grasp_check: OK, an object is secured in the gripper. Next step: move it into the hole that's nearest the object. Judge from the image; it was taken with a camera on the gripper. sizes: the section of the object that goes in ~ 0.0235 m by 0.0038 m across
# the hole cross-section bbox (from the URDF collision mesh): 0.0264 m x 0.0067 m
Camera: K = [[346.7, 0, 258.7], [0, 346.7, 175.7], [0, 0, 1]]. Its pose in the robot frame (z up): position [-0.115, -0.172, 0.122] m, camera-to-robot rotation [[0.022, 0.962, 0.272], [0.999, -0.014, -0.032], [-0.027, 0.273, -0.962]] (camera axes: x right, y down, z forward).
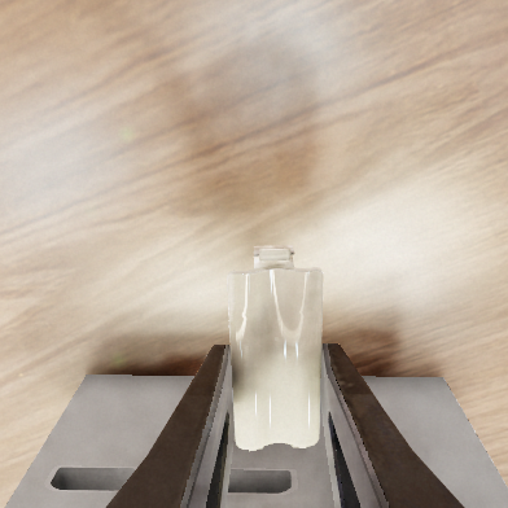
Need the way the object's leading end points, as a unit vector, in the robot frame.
[1.00, 0.00, 0.02]
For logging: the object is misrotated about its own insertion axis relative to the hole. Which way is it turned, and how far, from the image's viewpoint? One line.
counterclockwise 4 degrees
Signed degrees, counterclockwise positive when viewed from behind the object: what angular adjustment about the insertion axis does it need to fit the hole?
-4
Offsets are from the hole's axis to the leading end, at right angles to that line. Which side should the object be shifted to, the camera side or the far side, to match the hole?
The far side, 7 mm.
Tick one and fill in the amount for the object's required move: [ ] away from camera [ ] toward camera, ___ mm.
Away from camera, 7 mm
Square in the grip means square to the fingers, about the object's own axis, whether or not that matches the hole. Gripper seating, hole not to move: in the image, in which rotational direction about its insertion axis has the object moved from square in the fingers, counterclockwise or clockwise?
Counterclockwise
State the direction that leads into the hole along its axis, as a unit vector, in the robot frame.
[1.00, 0.00, 0.00]
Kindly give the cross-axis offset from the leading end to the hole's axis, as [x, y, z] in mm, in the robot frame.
[0.0, -8.7, -6.8]
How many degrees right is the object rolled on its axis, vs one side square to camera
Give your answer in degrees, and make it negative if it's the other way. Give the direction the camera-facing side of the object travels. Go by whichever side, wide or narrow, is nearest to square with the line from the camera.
+4
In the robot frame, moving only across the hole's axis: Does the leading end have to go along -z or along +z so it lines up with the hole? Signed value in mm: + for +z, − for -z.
-7
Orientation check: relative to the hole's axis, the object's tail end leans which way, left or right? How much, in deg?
0°
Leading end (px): [277, 446]
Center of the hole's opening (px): [250, 481]
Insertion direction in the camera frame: [0.02, 0.96, 0.27]
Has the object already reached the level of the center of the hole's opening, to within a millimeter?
No
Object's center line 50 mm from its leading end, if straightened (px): [275, 294]
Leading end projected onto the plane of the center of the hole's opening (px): [278, 506]
